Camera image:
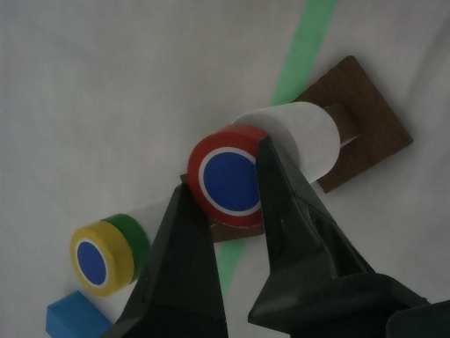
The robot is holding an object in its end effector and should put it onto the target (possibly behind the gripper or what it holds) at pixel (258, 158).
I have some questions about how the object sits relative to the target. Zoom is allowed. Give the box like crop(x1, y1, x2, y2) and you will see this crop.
crop(150, 50, 370, 270)
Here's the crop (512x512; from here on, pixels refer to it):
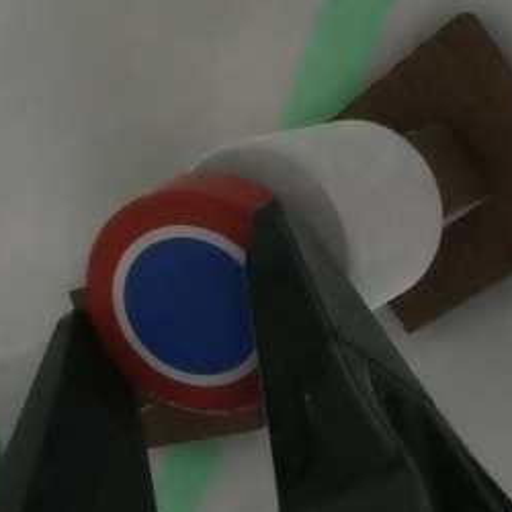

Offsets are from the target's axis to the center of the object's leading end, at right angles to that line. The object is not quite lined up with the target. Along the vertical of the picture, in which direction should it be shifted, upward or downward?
Upward

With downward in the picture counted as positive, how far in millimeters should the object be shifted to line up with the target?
-2 mm

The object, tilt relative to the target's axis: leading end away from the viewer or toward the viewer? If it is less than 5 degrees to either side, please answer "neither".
Away

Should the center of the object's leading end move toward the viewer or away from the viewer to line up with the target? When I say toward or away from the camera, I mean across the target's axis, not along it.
Toward
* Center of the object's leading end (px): x=218, y=279
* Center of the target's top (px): x=252, y=251
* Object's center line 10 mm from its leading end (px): x=197, y=301
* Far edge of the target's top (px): x=172, y=283
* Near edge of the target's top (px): x=345, y=214
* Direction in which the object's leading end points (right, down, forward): [0.38, -0.37, 0.85]
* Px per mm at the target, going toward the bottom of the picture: 5.5
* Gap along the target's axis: 7 mm
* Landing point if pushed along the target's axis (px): x=239, y=270
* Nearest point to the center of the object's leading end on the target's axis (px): x=231, y=259
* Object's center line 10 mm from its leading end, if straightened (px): x=185, y=292
